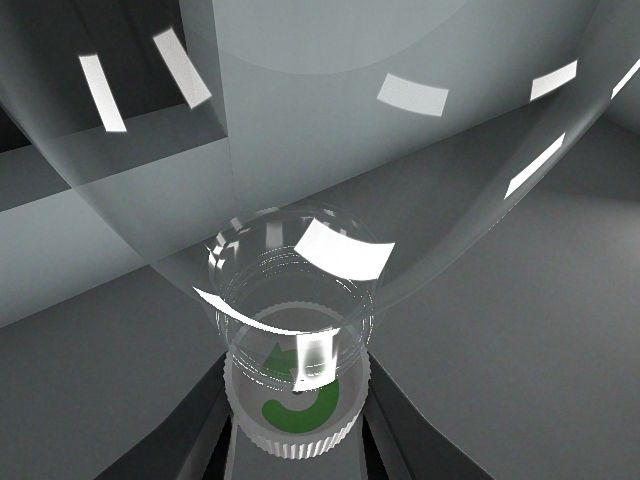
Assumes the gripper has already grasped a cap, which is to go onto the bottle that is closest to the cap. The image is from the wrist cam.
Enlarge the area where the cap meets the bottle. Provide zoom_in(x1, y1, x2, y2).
zoom_in(180, 200, 460, 480)
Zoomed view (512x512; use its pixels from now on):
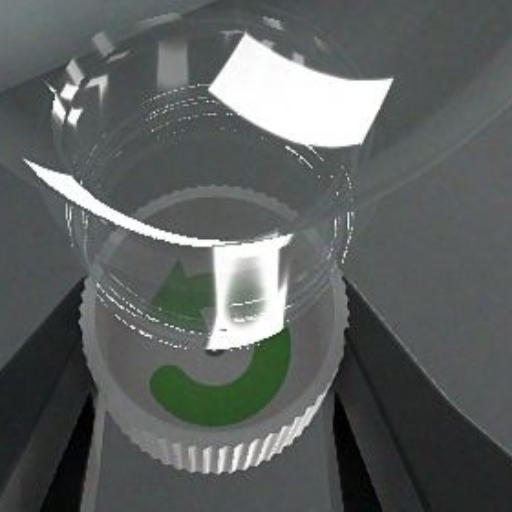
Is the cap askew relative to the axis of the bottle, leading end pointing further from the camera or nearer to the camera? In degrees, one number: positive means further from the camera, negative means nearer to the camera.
-6
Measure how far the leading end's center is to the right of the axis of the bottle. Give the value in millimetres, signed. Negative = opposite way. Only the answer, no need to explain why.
0.8
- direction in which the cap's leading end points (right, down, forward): [0.05, -0.60, -0.80]
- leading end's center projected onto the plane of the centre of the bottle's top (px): (217,255)
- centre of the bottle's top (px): (211,229)
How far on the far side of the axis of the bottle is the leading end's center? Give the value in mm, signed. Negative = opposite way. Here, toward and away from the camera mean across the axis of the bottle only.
-3.2
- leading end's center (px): (215,303)
